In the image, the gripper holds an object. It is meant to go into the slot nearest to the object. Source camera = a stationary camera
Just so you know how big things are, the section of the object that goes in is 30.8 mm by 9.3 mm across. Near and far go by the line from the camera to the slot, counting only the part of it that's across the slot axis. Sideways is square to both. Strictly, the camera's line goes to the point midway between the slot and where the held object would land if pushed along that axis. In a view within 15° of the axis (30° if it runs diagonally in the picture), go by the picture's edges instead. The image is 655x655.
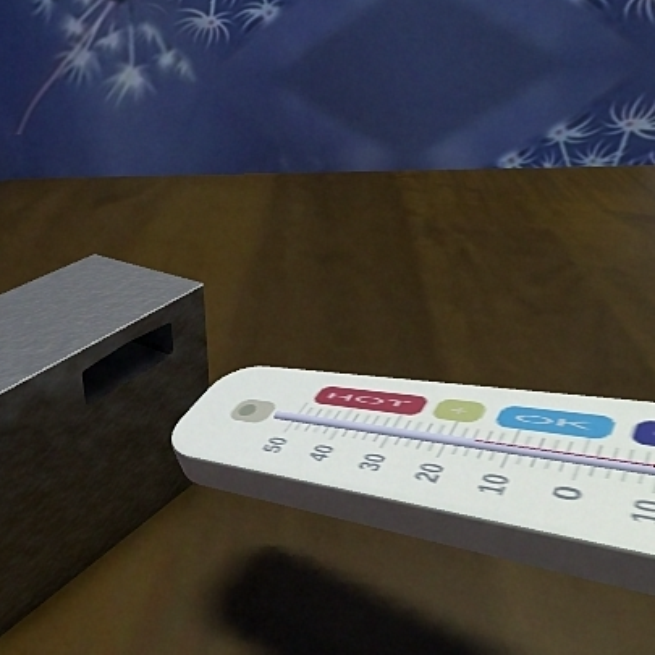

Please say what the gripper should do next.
Swing the object's tail end 10 deg toward the bottom of the picture and 7 deg further from the camera, pivoting on its leading end. Twist it 12 deg clockwise, as seen from its tail end. Move the object 6 mm toward the top of the picture and 5 mm further from the camera. Then slide it straight in.
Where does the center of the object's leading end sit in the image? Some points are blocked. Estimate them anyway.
(200,417)
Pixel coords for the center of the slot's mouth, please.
(130,360)
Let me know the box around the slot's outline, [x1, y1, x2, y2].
[82, 324, 173, 402]
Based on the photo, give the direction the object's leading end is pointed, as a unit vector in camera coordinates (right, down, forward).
[-0.70, 0.02, 0.71]
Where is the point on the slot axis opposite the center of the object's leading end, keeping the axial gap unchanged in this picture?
(221,395)
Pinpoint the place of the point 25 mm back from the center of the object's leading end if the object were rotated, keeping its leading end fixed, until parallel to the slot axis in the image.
(297,458)
